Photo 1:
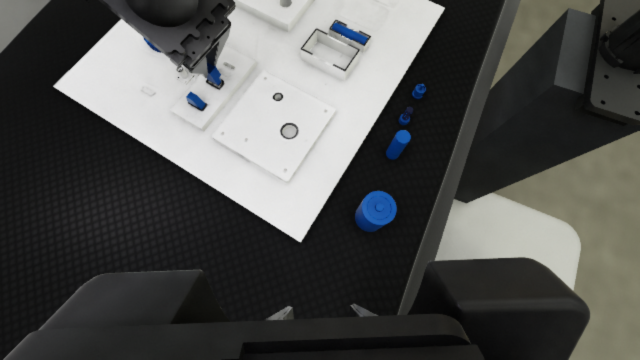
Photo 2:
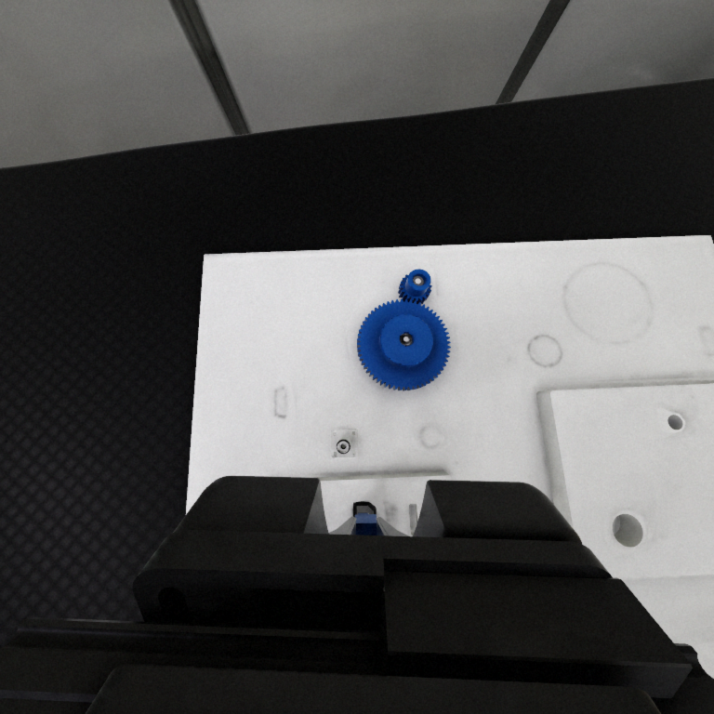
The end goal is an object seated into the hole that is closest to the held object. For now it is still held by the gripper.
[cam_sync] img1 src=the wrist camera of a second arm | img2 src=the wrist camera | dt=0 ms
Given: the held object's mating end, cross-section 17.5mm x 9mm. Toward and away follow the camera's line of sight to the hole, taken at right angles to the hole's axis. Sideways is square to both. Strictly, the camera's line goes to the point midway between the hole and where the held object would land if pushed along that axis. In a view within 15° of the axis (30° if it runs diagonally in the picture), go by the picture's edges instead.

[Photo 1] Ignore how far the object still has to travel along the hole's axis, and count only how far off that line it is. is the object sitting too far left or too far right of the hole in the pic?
too far right

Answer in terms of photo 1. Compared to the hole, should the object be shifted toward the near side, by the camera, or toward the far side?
Toward the far side, 2 mm.

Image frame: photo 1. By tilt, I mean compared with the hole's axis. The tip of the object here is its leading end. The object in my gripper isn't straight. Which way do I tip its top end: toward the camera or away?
Toward the camera.

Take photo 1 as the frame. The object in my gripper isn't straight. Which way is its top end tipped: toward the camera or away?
Away from the camera.

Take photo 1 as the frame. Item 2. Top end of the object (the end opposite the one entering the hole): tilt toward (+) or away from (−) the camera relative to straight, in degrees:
-4°

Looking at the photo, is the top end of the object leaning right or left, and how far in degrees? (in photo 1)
Left, 3°
